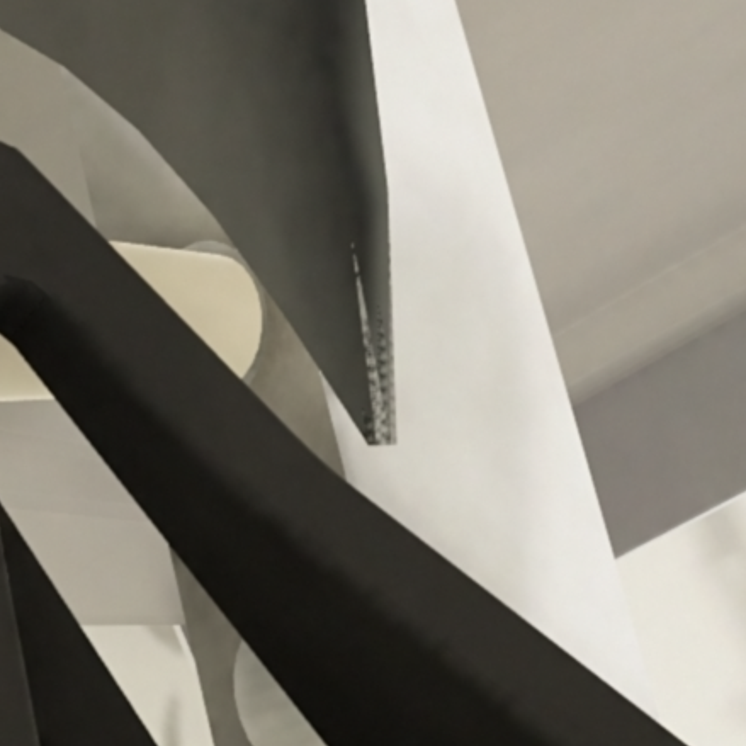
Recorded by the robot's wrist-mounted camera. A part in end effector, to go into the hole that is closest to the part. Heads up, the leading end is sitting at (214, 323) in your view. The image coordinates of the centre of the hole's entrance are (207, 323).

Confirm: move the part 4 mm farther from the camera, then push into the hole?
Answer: Not yet. Tilt the part's rear end 3° down in the image and 3° closer to the camera, pivoting on its leading end. Then make that move, and push it straight in.
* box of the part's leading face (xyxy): [170, 254, 261, 391]
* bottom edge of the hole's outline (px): (209, 405)
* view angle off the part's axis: 48°
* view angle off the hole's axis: 45°
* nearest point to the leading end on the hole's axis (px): (183, 323)
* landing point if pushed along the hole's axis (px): (238, 322)
